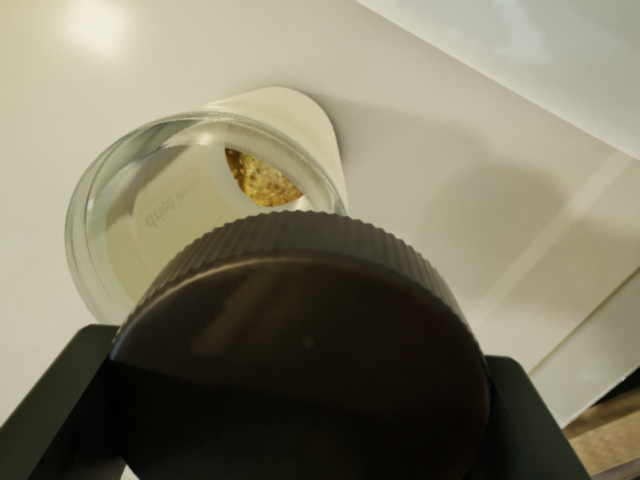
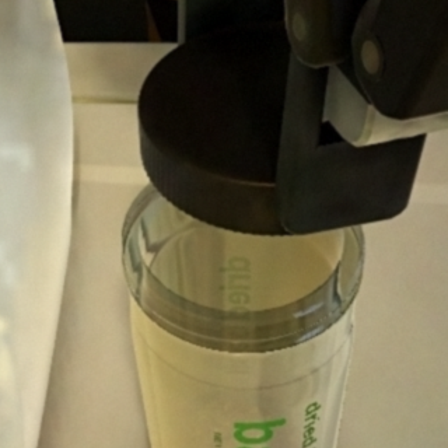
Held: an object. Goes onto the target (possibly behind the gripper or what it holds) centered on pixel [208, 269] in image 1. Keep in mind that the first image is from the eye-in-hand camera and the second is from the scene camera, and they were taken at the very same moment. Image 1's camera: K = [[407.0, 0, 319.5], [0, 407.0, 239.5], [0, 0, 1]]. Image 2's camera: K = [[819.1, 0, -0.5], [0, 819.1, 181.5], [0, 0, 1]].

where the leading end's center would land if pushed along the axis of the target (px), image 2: (267, 159)
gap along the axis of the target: 5 mm

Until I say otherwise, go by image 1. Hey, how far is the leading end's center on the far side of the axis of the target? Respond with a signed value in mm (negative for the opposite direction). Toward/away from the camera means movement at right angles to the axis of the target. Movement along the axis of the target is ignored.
9

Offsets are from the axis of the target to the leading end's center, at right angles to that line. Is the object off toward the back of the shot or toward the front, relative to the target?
Toward the back
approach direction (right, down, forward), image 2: [0.20, 0.70, 0.68]
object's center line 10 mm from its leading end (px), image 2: (269, 105)
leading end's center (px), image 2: (267, 143)
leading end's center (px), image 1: (301, 360)
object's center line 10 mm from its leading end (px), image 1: (297, 410)

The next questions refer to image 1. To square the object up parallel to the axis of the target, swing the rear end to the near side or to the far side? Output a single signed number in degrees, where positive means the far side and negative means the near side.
-1

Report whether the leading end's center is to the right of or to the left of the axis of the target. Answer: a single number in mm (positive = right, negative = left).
18

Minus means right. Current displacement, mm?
-18 mm
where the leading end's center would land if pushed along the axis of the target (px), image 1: (302, 343)
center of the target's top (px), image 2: (238, 228)
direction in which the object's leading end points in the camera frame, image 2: [0.19, 0.71, 0.68]
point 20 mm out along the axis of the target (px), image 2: (237, 153)
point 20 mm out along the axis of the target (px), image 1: (161, 350)
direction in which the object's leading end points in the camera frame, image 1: [0.01, -0.40, 0.92]

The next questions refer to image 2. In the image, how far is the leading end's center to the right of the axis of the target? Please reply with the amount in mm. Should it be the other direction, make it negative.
5
